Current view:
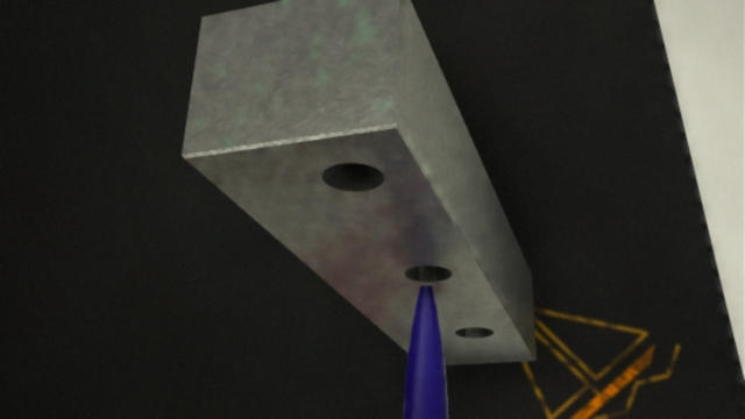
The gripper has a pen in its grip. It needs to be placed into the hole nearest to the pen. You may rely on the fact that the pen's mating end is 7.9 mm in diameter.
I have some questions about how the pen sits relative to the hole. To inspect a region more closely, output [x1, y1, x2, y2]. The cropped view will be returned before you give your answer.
[330, 210, 520, 400]
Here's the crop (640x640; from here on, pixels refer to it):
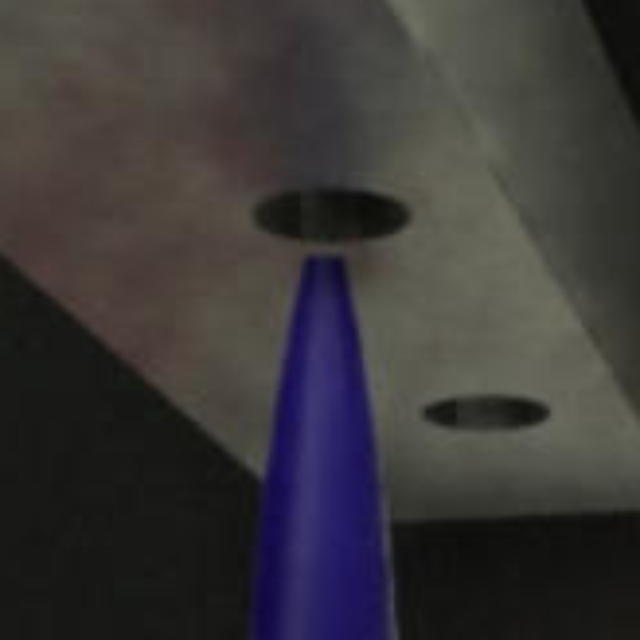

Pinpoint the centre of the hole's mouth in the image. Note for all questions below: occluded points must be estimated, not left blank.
(331, 216)

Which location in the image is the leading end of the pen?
(324, 256)

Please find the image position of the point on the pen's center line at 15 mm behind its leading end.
(323, 502)

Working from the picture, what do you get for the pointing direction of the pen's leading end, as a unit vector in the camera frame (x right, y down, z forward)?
[0.02, -0.99, 0.17]

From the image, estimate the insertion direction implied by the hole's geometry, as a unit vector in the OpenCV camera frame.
[0.03, -0.91, 0.41]

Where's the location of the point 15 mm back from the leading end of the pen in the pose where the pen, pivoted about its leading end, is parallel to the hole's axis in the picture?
(324, 495)

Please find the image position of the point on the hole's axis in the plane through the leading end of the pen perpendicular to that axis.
(331, 237)

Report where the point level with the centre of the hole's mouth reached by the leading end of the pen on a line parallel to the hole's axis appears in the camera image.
(324, 235)

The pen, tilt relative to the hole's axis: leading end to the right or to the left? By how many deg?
0°

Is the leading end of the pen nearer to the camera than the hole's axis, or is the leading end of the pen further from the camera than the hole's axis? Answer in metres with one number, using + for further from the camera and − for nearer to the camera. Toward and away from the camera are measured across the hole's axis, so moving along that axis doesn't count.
0.0036

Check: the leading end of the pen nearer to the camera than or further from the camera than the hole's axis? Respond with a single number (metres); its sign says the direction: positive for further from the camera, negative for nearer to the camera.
0.0036

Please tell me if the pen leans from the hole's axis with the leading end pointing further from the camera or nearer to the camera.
Nearer

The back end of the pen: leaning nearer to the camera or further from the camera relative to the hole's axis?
Further

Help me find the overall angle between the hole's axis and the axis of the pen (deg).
15°
